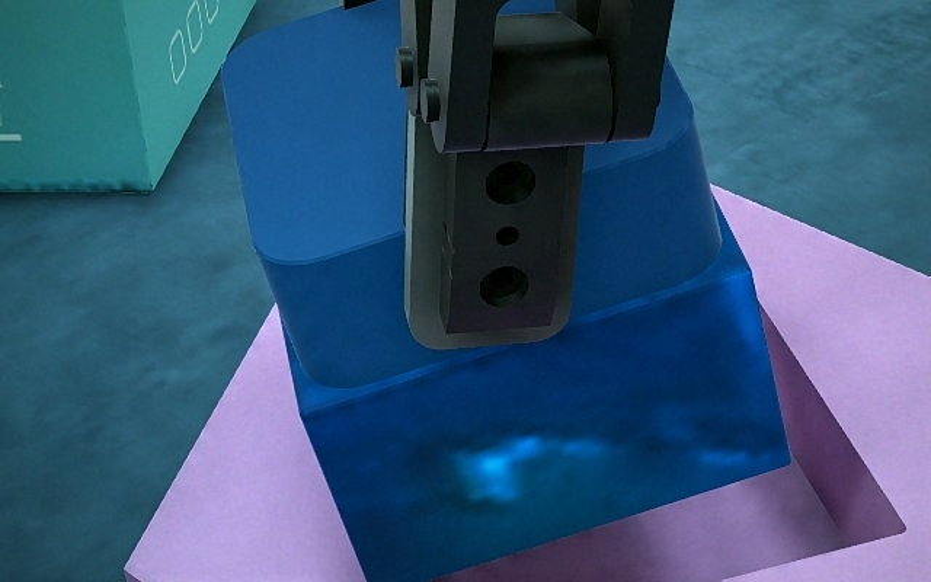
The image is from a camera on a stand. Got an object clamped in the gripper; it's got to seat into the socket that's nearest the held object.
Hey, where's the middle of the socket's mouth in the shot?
(610, 445)

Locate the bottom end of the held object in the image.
(536, 394)

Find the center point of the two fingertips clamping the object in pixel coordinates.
(444, 181)

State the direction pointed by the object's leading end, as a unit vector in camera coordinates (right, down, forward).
[0.24, 0.75, 0.61]

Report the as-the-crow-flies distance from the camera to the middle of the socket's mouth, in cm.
34.8 cm

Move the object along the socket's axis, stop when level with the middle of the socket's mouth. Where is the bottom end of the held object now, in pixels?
(540, 430)

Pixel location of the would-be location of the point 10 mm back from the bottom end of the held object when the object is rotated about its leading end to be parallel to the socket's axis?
(531, 345)

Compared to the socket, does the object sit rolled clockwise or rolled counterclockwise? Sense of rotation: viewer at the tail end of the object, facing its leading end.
clockwise

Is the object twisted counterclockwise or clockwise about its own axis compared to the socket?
clockwise

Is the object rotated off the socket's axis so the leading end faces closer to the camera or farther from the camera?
farther

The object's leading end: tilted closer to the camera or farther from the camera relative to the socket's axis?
farther

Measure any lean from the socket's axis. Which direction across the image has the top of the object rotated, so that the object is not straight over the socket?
Left

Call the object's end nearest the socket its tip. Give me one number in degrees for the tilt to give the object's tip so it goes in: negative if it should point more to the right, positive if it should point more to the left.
+8°

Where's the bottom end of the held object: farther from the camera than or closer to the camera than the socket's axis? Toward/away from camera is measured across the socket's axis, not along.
farther

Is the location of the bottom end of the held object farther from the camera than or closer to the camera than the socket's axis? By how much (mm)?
farther, 5.2 mm
